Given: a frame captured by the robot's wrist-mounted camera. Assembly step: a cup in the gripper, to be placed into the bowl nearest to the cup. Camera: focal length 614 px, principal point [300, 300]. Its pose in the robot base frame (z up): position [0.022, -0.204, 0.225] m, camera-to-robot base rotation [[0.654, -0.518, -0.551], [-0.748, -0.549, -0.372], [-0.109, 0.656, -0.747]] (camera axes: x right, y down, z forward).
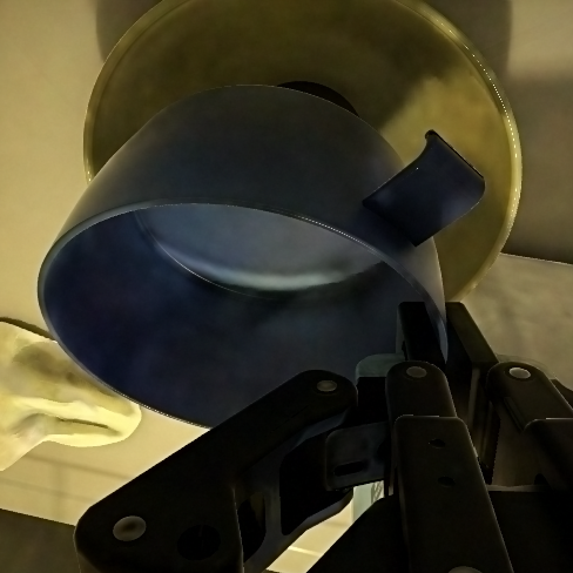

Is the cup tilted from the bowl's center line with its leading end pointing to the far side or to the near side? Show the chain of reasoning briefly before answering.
If it were straight, the cup would be seen about 34° from end-on
It's seen about 44° from end-on
Its tail end leans 44 - 34 = 10° to the far side, so its leading end points to the near side
So: Near side

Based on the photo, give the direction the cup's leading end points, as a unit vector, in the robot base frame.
[0.14, 0.11, -0.98]

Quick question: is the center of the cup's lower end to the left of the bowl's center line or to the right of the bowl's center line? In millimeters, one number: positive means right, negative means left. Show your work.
Leading end at [270, 210], bowl at [295, 202]
Gap along the axis ≈ 9.4 mm
Pushed straight in, it lands at [274, 194]
Its miss has a component of 22.2 px left
Scale that way ≈ 3.05 px/mm
Offset = 22.2 / 3.05 = 7.3 mm
So: -7.3

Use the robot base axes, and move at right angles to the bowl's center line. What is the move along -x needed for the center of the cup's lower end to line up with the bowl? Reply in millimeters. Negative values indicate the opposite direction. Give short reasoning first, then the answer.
Move right ≈ 7.3 mm, along [0.48, -0.88, 0.00]
Move to the far side ≈ 0.9 mm, along [-0.88, -0.48, 0.00]
x: 7.3 × 0.48 + 0.9 × -0.88 = 2.7 mm
So: -2.7

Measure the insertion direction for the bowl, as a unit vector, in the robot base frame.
[0.00, 0.00, -1.00]

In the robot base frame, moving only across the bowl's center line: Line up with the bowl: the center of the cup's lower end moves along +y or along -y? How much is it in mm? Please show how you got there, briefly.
Move right ≈ 7.3 mm, along [0.48, -0.88, 0.00]
Move to the far side ≈ 0.9 mm, along [-0.88, -0.48, 0.00]
y: 7.3 × -0.88 + 0.9 × -0.48 = -6.9 mm
So: -y, 6.9 mm

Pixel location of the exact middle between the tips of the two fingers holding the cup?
[426, 334]

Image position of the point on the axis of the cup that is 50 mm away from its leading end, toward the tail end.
[242, 339]

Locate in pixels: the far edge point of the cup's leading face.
[251, 296]

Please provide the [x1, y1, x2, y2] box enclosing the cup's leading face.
[126, 81, 416, 299]

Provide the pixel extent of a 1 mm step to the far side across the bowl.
2.6

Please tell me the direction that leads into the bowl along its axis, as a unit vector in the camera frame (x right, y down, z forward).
[0.11, -0.66, 0.75]

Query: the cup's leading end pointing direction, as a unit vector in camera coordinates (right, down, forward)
[0.12, -0.78, 0.62]
